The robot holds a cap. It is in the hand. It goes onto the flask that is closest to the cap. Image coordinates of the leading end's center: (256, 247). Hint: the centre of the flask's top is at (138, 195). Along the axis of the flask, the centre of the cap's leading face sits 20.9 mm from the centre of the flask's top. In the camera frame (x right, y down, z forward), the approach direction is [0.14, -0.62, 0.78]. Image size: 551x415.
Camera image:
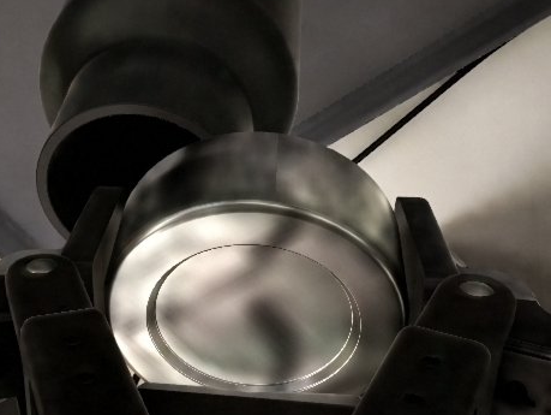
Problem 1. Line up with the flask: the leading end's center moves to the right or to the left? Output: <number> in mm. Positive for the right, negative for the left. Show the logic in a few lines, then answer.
Leading end at (256, 247), flask at (138, 195)
Gap along the axis ≈ 20.9 mm
Pushed straight on, it lands at (261, 188)
Its miss has a component of 119.7 px to the right
Scale that way ≈ 4.37 px/mm
Offset = 119.7 / 4.37 = 27.4 mm
=> -27.4

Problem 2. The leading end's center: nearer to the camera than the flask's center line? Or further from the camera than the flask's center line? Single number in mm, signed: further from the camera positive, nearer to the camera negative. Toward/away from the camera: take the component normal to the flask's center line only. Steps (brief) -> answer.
Leading end at (256, 247), flask at (138, 195)
Gap along the axis ≈ 20.9 mm
Pushed straight on, it lands at (261, 188)
Its miss has a component of 28.8 px nearer to the camera
Scale that way ≈ 3.5 px/mm
Offset = 28.8 / 3.5 = 8.2 mm
=> -8.2

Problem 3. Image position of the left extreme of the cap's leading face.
(120, 224)

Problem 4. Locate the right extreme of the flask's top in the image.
(244, 214)

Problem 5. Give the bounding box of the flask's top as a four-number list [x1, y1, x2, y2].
[35, 102, 245, 274]

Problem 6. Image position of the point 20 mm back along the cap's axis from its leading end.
(252, 316)

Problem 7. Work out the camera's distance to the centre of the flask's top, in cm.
19.9 cm

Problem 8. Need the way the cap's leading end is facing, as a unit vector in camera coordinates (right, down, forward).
[0.12, -0.62, 0.78]

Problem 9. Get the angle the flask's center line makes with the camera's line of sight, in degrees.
38 degrees

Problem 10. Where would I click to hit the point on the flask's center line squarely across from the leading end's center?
(123, 253)
